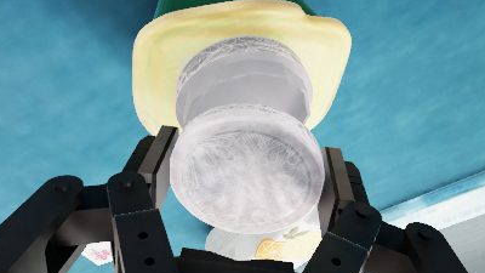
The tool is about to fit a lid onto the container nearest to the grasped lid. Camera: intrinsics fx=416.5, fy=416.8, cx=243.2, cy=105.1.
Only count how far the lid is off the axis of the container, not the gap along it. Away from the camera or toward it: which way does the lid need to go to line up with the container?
toward

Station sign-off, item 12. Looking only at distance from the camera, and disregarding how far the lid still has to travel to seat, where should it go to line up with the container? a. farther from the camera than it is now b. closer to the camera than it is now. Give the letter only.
b

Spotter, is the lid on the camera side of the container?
No

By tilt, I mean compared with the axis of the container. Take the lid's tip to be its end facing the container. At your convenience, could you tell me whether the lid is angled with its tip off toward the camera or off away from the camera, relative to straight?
Away

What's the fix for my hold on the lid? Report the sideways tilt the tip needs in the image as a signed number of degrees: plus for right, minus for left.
-12°

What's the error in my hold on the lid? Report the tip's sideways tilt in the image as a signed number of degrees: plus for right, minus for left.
12°

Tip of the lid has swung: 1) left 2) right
2

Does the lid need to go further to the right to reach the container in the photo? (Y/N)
Y

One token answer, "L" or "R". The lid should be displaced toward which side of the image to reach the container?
R

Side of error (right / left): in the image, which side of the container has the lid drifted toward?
Left
